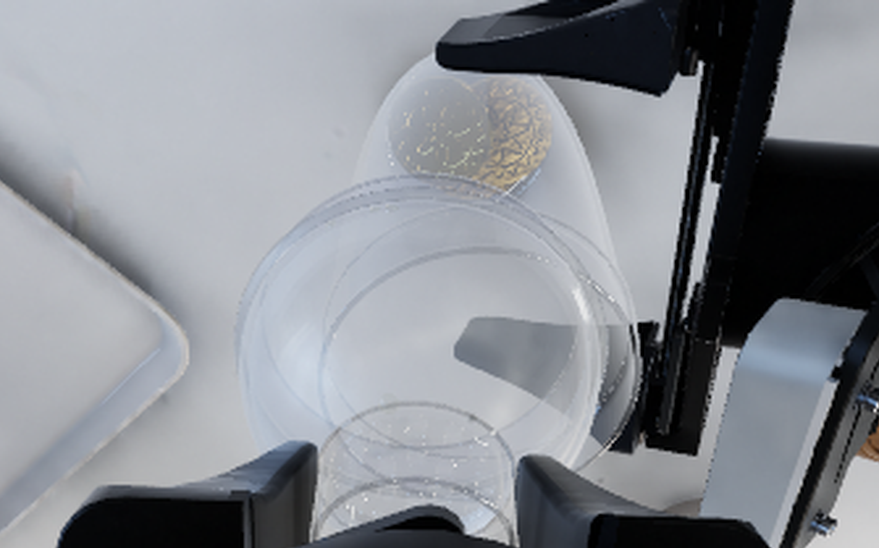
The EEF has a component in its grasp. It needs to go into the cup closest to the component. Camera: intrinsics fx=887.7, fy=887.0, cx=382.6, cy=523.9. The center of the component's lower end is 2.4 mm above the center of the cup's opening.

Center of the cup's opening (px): (476, 392)
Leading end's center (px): (420, 328)
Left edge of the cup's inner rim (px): (323, 394)
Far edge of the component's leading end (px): (423, 449)
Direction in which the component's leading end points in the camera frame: [0.05, -0.72, 0.69]
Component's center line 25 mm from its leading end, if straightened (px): (417, 393)
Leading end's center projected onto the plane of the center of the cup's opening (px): (420, 322)
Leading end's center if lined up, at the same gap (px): (476, 397)
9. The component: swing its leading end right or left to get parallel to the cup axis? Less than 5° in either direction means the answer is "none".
none
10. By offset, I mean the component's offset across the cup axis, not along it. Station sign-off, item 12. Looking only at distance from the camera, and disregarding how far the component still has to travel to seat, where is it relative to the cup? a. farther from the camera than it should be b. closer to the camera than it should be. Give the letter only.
b
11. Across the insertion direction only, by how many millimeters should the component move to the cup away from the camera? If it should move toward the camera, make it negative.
+22.2 mm
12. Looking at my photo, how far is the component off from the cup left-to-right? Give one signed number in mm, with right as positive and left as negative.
-14.3 mm
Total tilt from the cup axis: 1.2°
